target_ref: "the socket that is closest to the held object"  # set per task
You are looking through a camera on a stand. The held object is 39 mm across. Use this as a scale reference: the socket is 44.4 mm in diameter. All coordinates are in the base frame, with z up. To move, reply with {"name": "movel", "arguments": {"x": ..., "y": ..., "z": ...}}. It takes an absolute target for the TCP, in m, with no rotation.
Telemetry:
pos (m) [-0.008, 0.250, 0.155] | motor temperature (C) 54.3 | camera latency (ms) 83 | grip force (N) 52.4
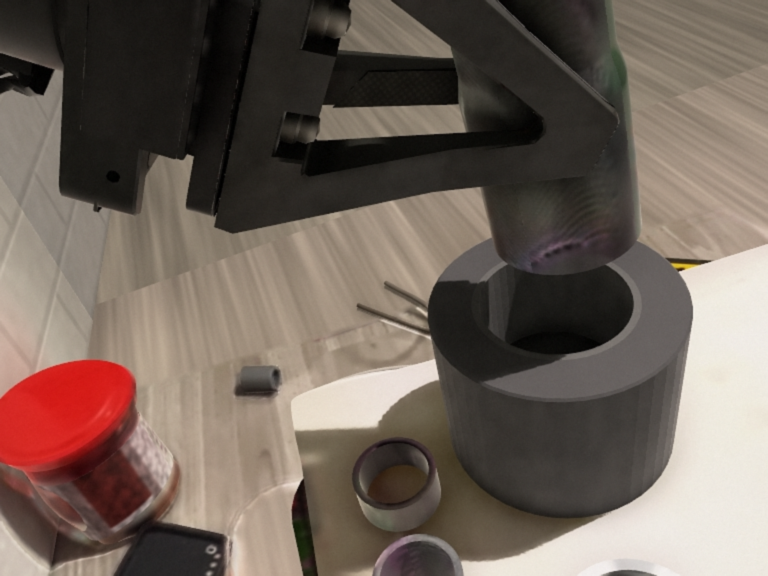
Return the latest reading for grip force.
52.4 N

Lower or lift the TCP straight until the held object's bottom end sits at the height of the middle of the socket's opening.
{"name": "movel", "arguments": {"x": -0.008, "y": 0.250, "z": 0.130}}
